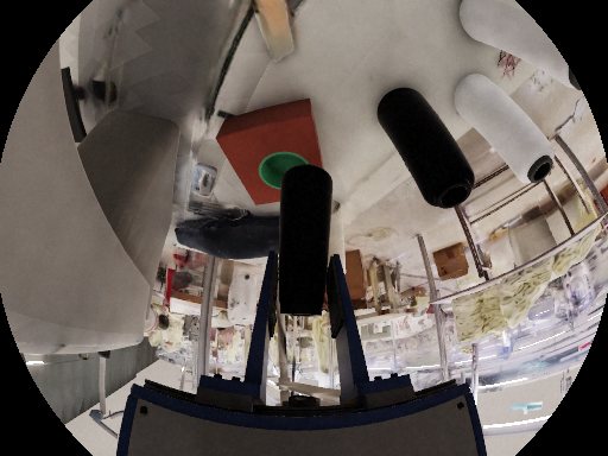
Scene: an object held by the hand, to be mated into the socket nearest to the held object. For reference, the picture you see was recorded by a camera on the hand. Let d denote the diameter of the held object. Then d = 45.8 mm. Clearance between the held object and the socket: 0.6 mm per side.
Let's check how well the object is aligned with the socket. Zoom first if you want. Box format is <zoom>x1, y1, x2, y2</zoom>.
<zoom>210, 110, 460, 360</zoom>
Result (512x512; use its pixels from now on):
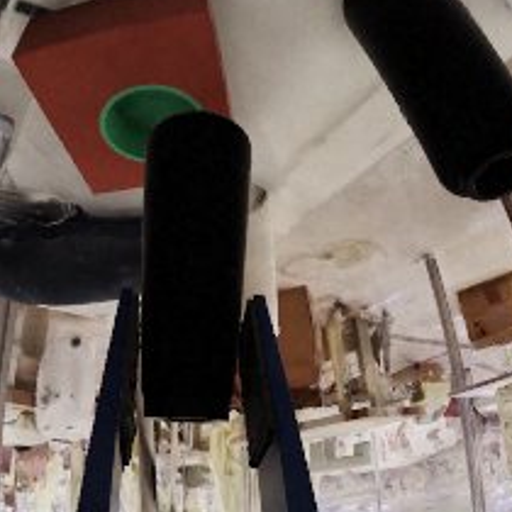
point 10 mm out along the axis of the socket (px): (152, 141)
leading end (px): (198, 142)
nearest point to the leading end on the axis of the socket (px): (152, 158)
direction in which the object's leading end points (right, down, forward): [0.04, -0.89, 0.45]
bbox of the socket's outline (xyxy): [105, 89, 202, 159]
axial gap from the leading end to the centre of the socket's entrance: 20.9 mm
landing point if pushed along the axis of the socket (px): (197, 111)
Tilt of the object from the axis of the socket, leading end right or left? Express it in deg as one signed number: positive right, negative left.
3
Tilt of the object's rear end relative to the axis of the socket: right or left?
left
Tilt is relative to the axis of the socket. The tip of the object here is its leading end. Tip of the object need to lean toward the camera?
No
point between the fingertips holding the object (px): (190, 321)
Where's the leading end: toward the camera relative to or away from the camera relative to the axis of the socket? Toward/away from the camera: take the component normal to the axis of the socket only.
toward
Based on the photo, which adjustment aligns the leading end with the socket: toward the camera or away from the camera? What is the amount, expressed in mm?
away, 10.4 mm
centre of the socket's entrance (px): (153, 127)
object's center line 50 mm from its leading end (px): (193, 246)
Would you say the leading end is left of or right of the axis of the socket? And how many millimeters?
right, 20.7 mm
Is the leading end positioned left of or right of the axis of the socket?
right
